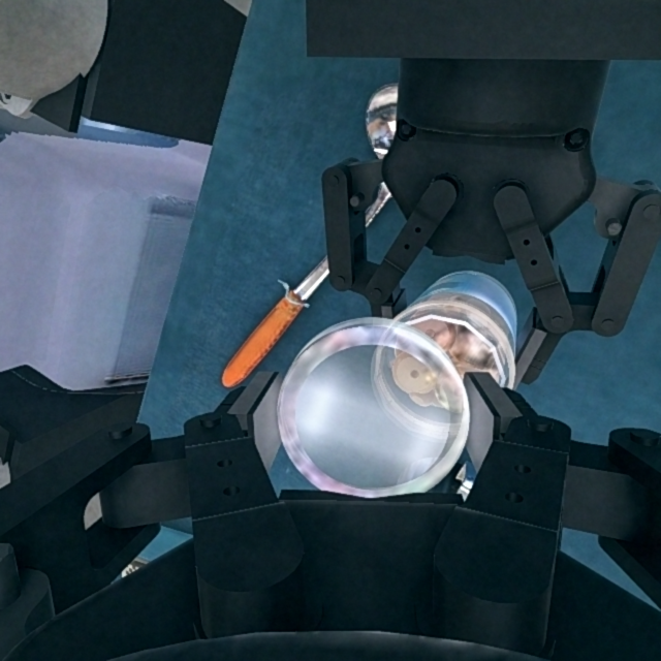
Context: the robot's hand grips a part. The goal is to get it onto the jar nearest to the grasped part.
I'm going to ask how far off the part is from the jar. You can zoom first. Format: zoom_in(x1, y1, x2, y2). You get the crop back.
zoom_in(220, 210, 600, 590)
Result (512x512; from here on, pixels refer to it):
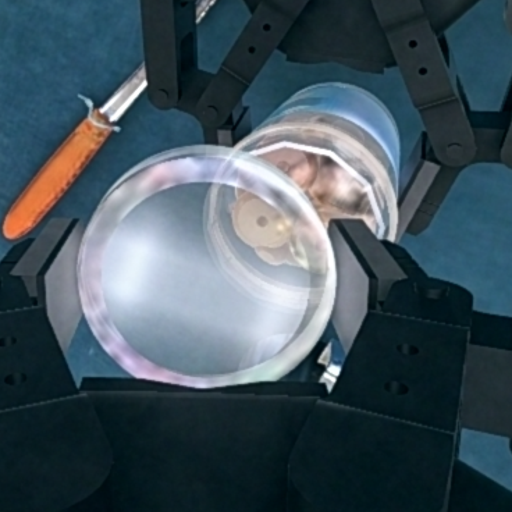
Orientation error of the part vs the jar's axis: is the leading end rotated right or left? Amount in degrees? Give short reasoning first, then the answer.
Leading end at (204, 264)
10 mm back along its center line: (203, 280)
If it were straight, that would be at (191, 281)
The difference has a component of 11.7 px right
At about 4.52 px/mm, that's 11.7 / 4.52 = 2.6 mm
Its rear end leans asin(2.6 / 10) = 15° that way, so its leading end points left
Answer: Left, 15°
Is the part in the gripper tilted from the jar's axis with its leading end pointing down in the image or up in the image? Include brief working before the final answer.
Leading end at (204, 264)
10 mm back along its center line: (203, 280)
If it were straight, that would be at (191, 281)
The difference has a component of 1.6 px up in the image
At about 4.32 px/mm, that's 1.6 / 4.32 = 0.4 mm
Its rear end leans asin(0.4 / 10) = 2° that way, so its leading end points down in the image
Answer: Down
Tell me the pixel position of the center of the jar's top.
(288, 228)
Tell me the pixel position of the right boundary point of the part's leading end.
(327, 270)
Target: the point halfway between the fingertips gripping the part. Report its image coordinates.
(204, 263)
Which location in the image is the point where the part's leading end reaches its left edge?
(84, 258)
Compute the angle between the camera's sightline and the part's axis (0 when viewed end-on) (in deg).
20°
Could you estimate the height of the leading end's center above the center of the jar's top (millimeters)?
41.4 mm
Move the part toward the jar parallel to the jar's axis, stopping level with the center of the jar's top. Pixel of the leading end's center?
(244, 211)
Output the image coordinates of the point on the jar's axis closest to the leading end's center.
(259, 286)
